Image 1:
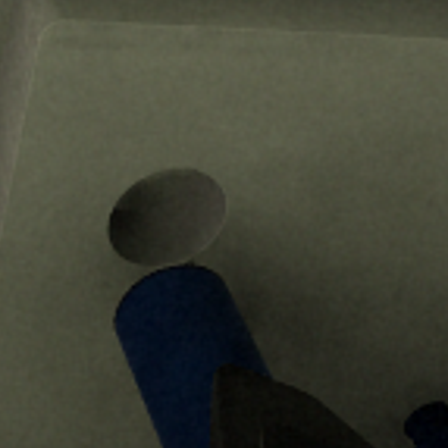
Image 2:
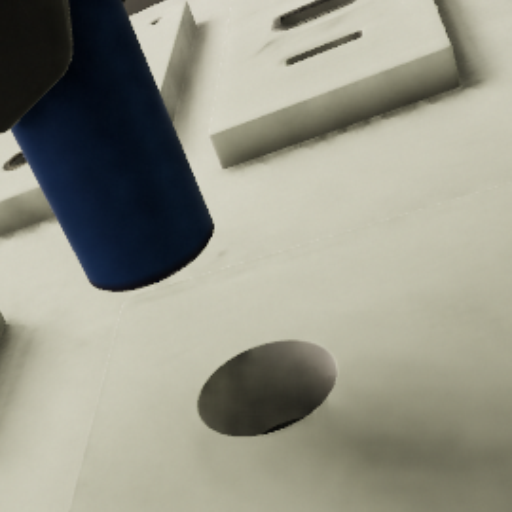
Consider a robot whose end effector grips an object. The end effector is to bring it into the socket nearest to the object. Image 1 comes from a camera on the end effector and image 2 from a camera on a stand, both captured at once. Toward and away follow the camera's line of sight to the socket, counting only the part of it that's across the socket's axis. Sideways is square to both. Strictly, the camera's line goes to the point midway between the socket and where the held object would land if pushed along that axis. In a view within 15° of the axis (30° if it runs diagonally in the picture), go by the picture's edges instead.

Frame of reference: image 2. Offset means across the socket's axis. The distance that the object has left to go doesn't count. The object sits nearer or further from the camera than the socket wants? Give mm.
Further, 3.6 mm.

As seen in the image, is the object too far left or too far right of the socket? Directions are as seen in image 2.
Too far left

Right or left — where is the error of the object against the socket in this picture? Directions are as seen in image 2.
Left
